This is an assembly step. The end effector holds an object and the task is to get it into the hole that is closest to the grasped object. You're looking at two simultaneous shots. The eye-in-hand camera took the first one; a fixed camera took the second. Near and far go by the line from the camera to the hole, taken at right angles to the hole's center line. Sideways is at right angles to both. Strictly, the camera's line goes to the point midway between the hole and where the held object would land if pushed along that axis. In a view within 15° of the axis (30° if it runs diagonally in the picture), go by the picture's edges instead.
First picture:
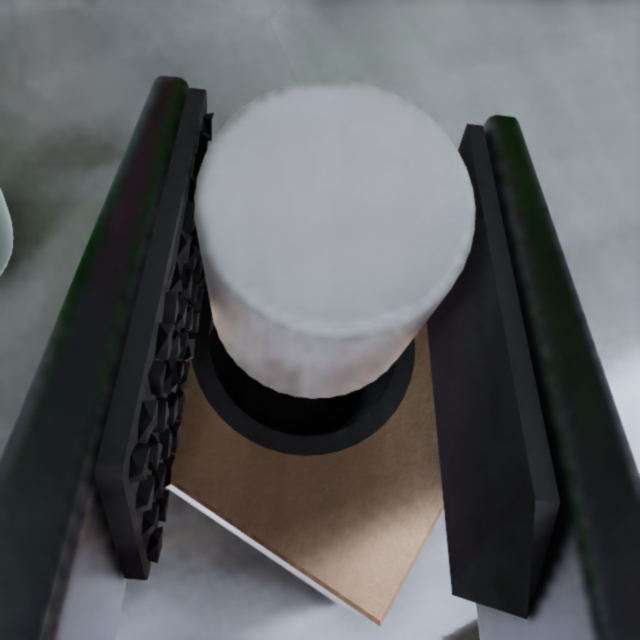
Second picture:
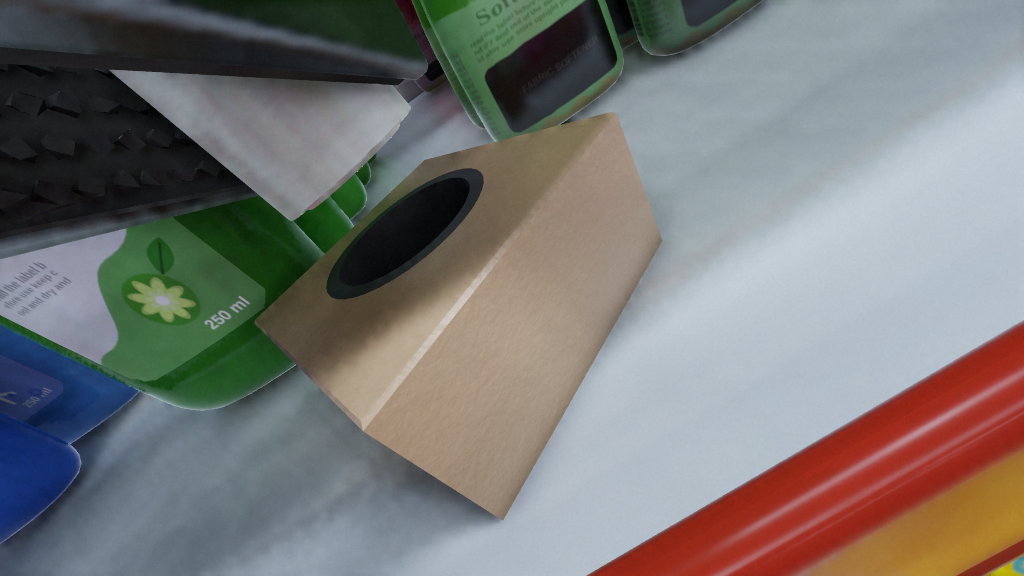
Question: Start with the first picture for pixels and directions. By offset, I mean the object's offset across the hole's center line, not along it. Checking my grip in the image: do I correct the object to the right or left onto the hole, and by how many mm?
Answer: Right, 1.3 mm

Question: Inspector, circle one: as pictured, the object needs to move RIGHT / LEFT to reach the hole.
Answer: Right

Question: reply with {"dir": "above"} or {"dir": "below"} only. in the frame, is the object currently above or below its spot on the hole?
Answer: {"dir": "above"}

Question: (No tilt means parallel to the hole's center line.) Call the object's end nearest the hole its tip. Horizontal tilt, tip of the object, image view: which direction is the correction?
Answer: Left

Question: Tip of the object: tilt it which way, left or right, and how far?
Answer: 7° to the left

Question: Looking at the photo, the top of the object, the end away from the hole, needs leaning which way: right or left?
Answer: right
